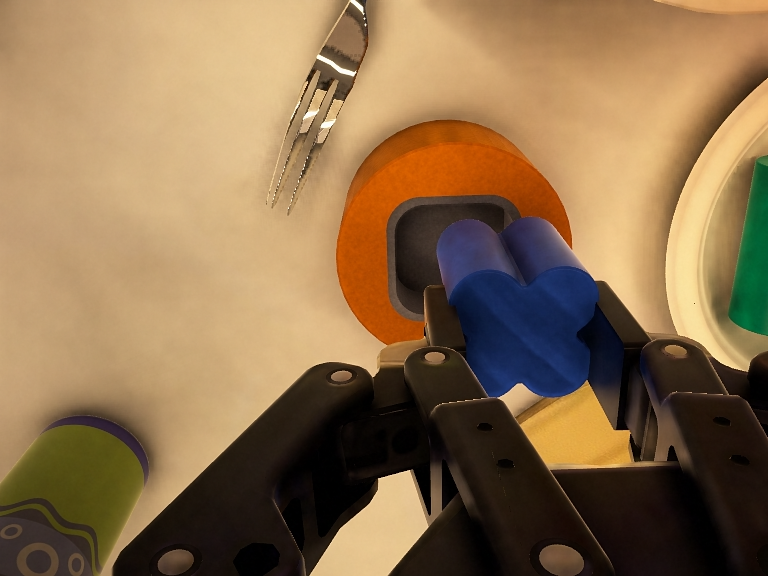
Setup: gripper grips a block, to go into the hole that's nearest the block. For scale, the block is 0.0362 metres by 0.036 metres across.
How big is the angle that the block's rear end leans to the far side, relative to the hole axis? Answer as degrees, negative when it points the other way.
0.4

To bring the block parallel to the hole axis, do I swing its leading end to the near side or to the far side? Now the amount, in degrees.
0.4 deg to the far side

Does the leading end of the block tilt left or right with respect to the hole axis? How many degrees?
0.4 deg left

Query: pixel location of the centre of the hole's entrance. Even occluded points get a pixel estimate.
(453,260)

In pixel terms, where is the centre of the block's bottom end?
(496,274)

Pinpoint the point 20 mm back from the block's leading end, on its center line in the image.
(508,303)

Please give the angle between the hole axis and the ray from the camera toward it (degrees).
22.0

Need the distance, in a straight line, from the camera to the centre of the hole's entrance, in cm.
20.9 cm

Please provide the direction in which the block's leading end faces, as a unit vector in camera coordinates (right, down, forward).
[0.00, -0.41, 0.91]

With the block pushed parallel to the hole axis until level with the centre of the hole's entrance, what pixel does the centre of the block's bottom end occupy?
(489,257)

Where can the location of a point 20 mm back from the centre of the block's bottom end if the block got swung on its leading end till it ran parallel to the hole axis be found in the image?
(508,303)
